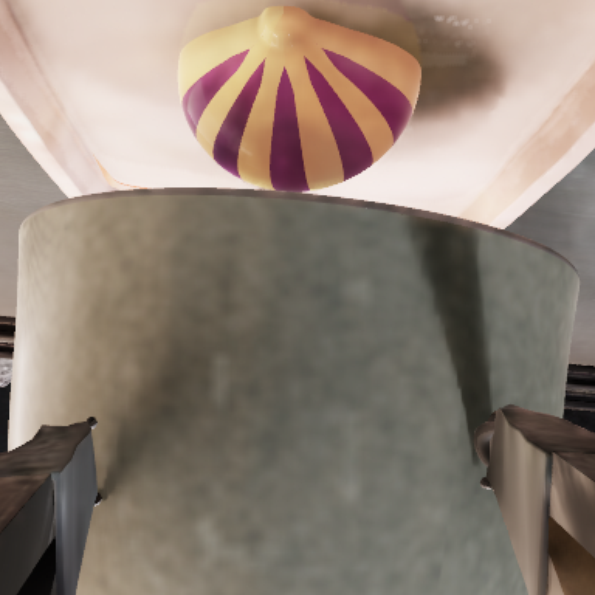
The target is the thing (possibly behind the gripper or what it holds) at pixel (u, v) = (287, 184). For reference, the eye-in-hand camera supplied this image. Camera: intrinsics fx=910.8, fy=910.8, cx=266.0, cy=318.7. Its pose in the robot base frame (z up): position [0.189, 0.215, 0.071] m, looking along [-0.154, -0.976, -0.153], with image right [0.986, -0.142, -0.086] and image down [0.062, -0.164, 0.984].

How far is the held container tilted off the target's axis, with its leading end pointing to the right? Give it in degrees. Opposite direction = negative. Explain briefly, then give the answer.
Leading end at (295, 265)
50 mm back along its center line: (277, 484)
If it were straight, that would be at (277, 484)
The difference has a component of 0.1 px to the left
At about 4.49 px/mm, that's 0.1 / 4.49 = 0.0 mm
Its back end leans asin(0.0 / 50) = 0° that way
=> 0

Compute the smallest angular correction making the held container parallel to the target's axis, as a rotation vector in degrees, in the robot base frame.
[-1, 0, 0]

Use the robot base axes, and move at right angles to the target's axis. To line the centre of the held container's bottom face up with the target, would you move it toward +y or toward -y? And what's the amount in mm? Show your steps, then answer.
Move to the right ≈ -3.6 mm, along [0.99, -0.14, 0.00]
Move further from the camera ≈ -3.5 mm, along [-0.14, -0.99, 0.00]
y: -3.6 × -0.14 + -3.5 × -0.99 = 4.0 mm
=> 4.0 mm +y

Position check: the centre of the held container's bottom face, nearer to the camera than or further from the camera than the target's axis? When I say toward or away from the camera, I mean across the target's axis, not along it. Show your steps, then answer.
Leading end at (295, 265), target at (287, 184)
Gap along the axis ≈ 17.8 mm
Pushed straight on, it lands at (302, 190)
Its miss has a component of 4.5 px further from the camera
Scale that way ≈ 1.28 px/mm
Offset = 4.5 / 1.28 = 3.5 mm
=> Further

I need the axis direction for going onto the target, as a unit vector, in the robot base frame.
[0.00, 0.00, -1.00]

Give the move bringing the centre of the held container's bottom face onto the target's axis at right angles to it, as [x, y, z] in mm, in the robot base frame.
[-3.0, 4.0, 0.0]

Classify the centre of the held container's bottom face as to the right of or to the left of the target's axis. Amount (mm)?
3.6 mm right

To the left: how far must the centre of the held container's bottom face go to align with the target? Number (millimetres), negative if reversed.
3.6

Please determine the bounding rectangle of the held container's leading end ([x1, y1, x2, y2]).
[20, 184, 576, 311]

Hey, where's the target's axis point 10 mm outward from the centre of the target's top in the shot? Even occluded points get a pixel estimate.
(283, 226)

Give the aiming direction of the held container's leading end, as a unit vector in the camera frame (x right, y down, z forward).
[0.09, -0.99, 0.14]
